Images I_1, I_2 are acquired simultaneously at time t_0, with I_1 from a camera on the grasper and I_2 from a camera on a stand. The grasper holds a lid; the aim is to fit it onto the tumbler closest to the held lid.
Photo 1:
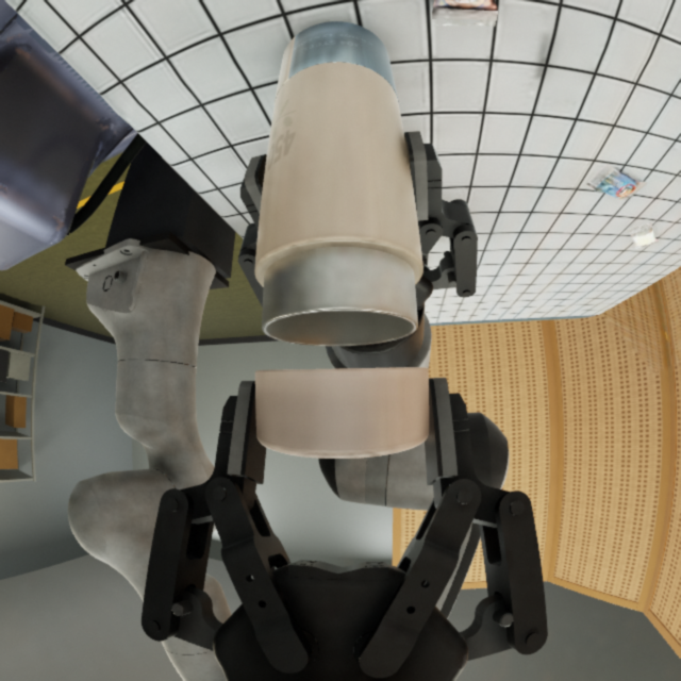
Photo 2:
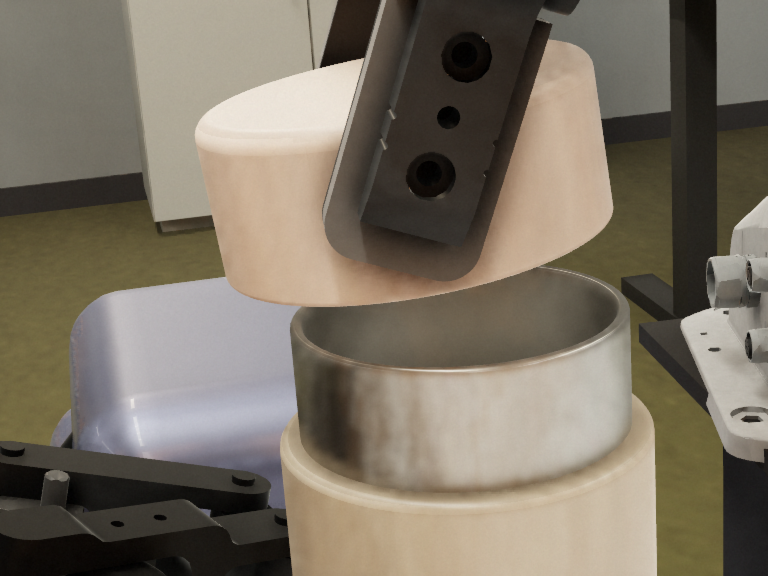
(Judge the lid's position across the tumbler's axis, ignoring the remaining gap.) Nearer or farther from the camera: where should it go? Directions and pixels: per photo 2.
farther
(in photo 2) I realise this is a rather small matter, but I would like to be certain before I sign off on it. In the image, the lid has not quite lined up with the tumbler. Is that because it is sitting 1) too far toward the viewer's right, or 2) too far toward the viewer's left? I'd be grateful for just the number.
2
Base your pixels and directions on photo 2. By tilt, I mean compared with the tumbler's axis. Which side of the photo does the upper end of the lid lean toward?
The left.
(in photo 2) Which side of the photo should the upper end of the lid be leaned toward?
The right.
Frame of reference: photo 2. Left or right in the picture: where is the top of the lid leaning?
Left
